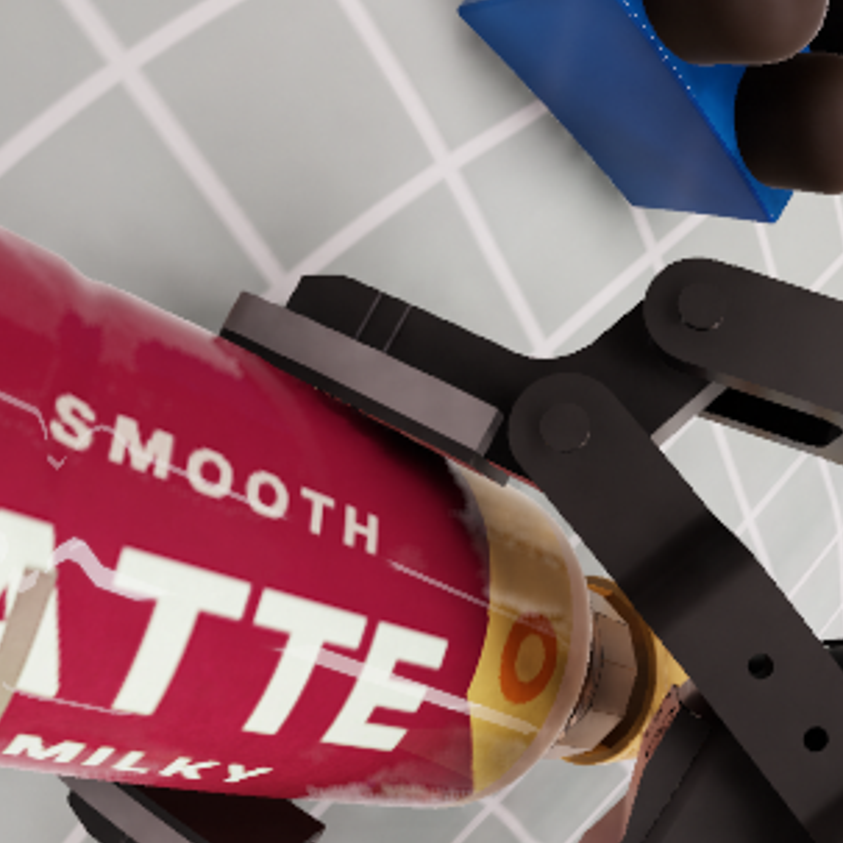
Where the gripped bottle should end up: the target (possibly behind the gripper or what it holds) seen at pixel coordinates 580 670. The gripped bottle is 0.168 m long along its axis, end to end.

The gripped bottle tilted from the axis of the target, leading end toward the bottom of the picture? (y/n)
yes

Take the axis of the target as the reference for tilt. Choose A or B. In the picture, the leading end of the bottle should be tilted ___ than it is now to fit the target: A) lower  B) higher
B

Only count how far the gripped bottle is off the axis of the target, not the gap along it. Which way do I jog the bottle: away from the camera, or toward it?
away

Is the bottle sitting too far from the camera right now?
No

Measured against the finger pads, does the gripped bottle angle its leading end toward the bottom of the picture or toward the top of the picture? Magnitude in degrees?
0.3° up

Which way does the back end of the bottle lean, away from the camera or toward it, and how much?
Toward the camera, 10.6 degrees.

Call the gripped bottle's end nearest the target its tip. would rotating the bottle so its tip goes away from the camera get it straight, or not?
no
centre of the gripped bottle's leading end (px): x=559, y=672
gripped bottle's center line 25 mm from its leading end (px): x=484, y=651
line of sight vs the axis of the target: 41.6°
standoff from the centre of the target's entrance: 10.0 mm
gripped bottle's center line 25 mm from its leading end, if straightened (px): x=464, y=670
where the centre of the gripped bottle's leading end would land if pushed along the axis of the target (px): x=591, y=672
